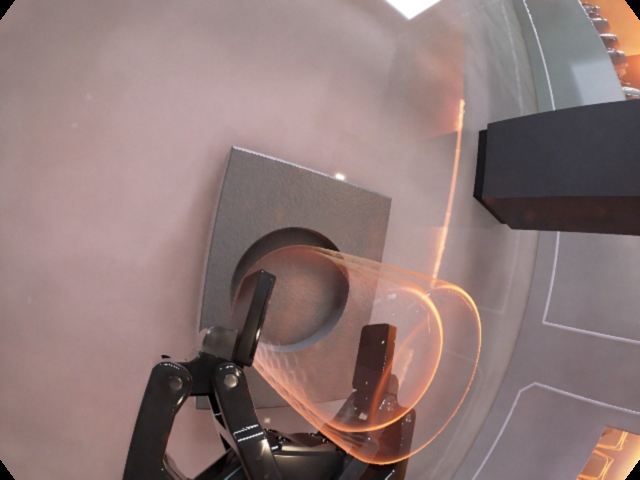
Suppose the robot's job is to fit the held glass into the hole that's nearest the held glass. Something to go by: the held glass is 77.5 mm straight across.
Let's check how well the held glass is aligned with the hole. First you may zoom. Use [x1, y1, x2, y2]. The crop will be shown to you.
[110, 90, 500, 480]
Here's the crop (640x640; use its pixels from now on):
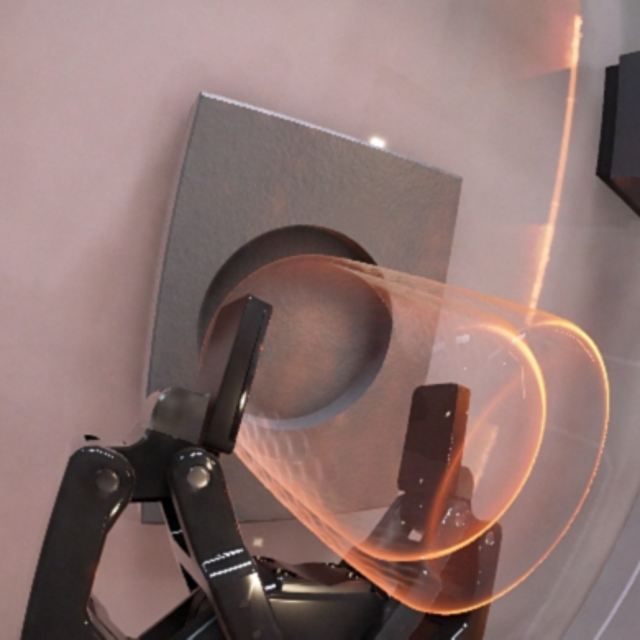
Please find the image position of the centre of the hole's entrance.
(303, 332)
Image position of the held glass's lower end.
(310, 366)
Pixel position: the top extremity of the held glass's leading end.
(306, 254)
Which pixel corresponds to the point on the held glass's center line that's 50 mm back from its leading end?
(393, 414)
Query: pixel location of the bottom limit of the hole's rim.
(306, 428)
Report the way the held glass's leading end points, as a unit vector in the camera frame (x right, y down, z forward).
[-0.49, -0.01, 0.87]
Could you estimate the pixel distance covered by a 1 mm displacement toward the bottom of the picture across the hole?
2.6
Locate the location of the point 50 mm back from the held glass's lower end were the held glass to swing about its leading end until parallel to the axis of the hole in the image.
(391, 422)
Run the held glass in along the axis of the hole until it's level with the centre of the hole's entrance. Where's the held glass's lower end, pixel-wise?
(295, 355)
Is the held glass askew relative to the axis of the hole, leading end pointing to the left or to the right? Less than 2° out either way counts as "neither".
neither
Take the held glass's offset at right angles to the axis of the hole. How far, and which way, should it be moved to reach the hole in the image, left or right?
3.4 mm right
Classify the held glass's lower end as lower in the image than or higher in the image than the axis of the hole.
Lower
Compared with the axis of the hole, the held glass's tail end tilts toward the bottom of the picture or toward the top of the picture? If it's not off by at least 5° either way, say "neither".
neither
